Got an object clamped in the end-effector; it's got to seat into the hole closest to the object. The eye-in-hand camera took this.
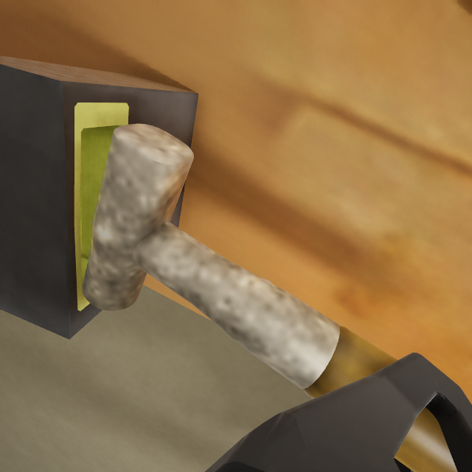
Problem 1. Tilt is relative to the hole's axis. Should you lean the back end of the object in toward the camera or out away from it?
toward
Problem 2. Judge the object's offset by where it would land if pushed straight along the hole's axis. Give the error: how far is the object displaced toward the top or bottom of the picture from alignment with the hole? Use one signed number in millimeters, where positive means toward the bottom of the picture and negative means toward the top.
-1 mm
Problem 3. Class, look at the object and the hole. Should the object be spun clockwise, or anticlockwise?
clockwise
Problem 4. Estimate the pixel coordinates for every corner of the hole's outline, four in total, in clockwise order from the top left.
[79, 128], [125, 124], [117, 268], [81, 296]
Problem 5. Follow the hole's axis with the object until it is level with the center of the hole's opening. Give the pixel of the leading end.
[80, 202]
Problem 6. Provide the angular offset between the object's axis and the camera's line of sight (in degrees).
61.6°
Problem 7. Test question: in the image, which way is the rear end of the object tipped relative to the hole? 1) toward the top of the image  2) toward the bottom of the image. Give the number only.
2
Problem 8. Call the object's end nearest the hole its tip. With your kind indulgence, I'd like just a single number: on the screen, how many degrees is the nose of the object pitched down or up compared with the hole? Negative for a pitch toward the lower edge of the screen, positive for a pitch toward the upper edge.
+13.8°
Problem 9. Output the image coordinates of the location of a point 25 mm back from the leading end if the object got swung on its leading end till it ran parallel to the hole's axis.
[173, 235]
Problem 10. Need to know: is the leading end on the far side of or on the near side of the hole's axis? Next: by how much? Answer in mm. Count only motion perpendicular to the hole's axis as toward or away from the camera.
near side, 14 mm
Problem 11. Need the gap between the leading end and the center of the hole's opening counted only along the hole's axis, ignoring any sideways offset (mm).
9 mm
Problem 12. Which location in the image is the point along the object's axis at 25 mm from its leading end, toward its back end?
[166, 252]
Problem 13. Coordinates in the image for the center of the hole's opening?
[102, 213]
